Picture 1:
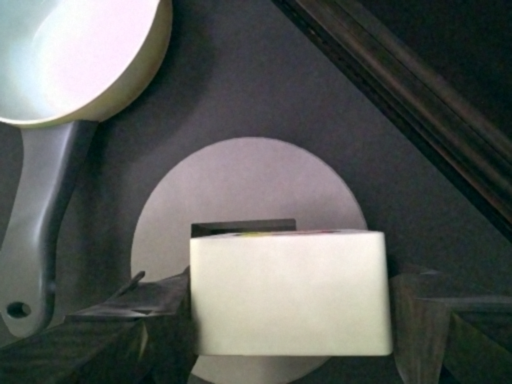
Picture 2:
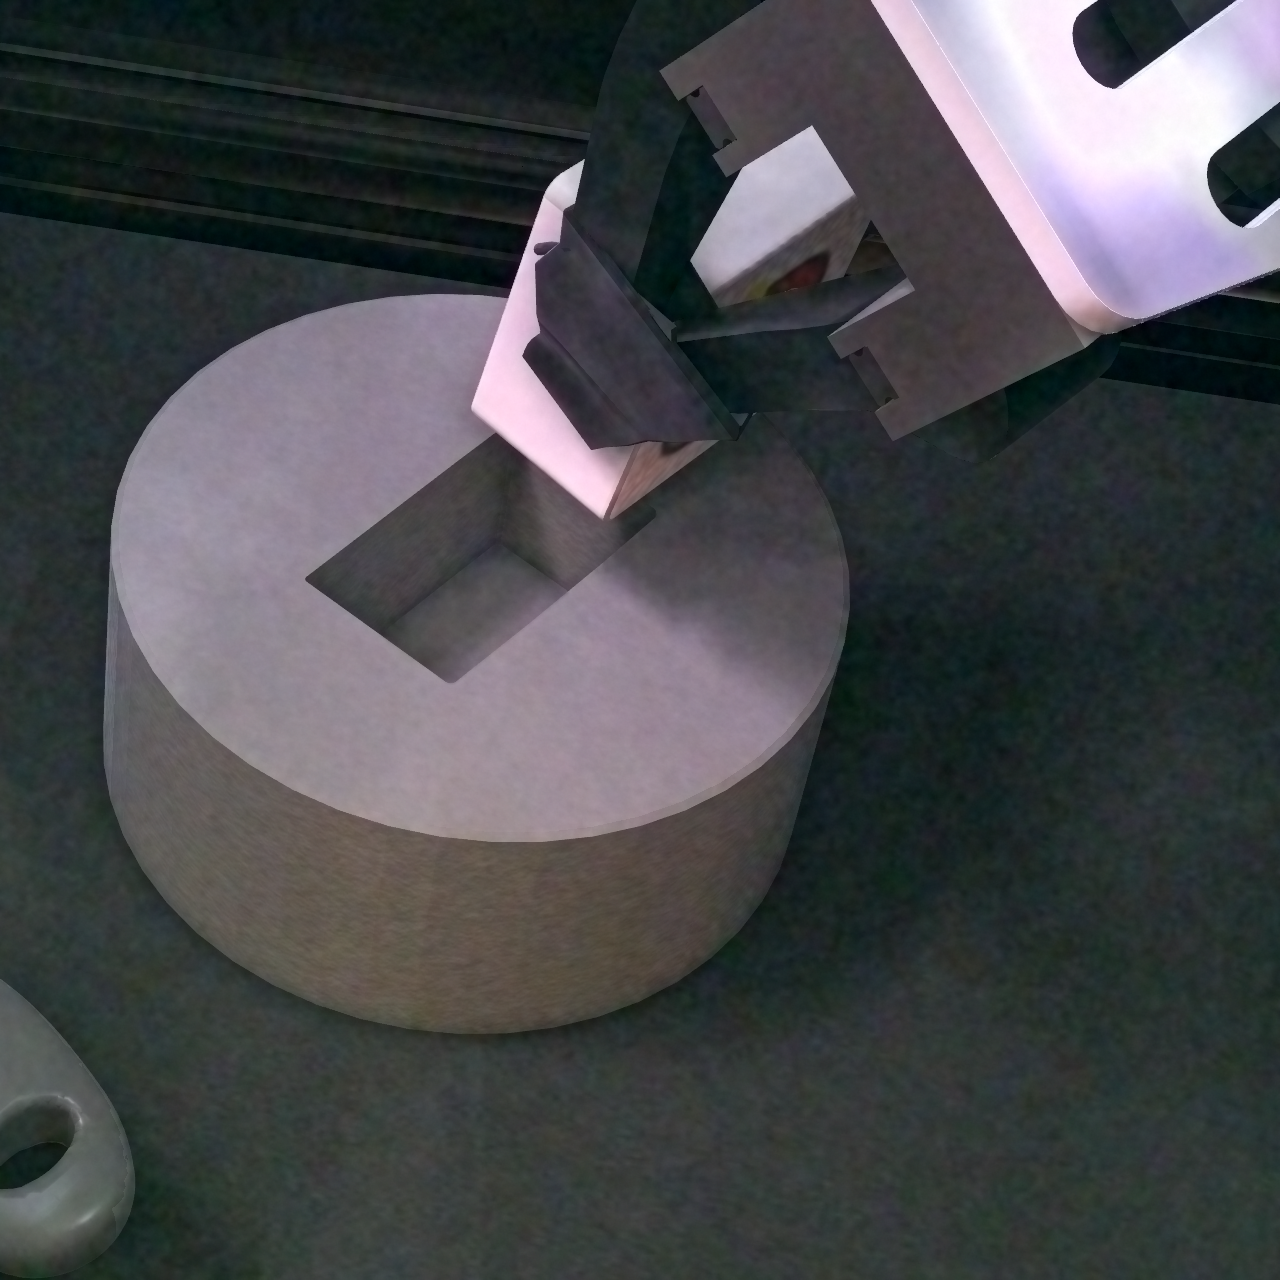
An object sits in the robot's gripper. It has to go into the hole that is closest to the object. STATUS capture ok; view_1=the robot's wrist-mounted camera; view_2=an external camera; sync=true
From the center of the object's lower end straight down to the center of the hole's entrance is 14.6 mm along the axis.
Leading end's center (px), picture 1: (291, 266)
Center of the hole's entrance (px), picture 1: (242, 253)
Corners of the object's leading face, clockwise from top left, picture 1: (228, 233), (352, 228), (357, 302), (230, 303)
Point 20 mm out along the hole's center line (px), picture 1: (226, 251)
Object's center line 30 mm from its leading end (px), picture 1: (289, 287)
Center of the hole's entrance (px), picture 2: (485, 546)
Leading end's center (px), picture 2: (632, 403)
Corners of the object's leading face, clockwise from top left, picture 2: (466, 417), (661, 285), (791, 390), (601, 530)
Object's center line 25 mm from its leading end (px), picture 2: (696, 251)
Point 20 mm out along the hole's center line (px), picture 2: (504, 425)
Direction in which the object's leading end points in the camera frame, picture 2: [-0.28, 0.62, 0.73]
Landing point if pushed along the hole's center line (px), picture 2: (615, 490)
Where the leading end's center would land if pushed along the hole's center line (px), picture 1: (295, 266)

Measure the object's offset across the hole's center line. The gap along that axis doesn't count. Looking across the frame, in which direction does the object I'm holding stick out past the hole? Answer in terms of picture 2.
To the right.

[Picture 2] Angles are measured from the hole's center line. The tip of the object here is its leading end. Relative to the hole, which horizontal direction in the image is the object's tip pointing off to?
Left

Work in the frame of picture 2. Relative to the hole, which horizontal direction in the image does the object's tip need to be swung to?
Right

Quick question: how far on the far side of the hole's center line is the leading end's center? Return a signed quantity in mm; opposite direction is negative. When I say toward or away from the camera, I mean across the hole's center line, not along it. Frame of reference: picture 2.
12.6

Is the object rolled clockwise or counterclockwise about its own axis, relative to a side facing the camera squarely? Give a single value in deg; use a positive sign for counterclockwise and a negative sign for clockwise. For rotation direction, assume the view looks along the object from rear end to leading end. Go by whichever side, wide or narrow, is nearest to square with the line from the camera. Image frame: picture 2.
-23
